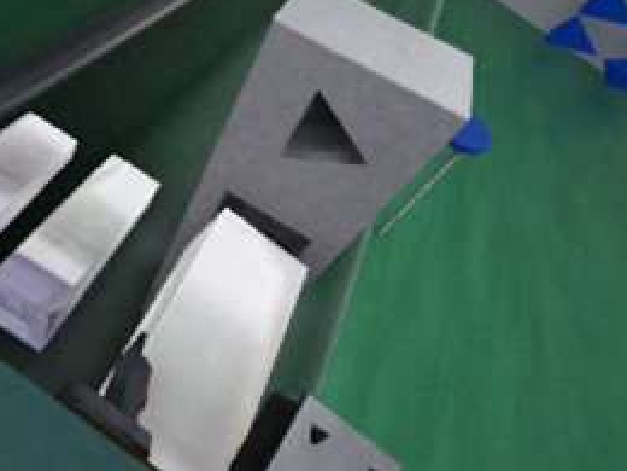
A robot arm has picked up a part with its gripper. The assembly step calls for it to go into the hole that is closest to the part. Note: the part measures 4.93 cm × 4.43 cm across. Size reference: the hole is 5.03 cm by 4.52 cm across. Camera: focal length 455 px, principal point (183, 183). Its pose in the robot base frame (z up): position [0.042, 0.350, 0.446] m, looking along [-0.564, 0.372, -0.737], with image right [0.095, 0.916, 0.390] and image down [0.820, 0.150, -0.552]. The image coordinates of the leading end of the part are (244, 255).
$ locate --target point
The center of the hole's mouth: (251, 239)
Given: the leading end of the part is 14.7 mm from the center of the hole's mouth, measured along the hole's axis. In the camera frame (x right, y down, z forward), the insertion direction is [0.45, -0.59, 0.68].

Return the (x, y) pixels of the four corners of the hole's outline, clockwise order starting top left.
(225, 190), (312, 241), (275, 284), (199, 238)

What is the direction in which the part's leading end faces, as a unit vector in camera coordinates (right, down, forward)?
[0.45, -0.63, 0.63]

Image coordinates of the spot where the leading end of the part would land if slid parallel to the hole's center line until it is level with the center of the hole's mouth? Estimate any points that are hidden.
(254, 236)

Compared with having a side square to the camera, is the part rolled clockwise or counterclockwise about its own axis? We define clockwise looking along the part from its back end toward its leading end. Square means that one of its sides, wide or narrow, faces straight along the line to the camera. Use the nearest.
clockwise

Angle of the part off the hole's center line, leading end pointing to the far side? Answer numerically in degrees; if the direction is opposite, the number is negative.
-3.5

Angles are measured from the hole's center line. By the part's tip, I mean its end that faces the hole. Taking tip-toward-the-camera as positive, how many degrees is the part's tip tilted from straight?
3.5 degrees

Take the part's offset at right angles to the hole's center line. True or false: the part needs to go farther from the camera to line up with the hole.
True

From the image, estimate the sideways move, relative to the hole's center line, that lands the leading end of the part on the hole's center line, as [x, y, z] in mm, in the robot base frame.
[0.2, 0.3, -3.3]

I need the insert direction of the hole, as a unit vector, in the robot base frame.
[-0.82, 0.57, 0.00]

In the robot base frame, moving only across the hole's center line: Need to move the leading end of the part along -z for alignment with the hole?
yes

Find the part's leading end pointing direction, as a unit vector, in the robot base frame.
[-0.83, 0.55, 0.06]

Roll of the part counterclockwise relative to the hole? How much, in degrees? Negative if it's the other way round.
-10.8

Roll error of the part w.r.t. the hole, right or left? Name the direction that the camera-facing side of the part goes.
right
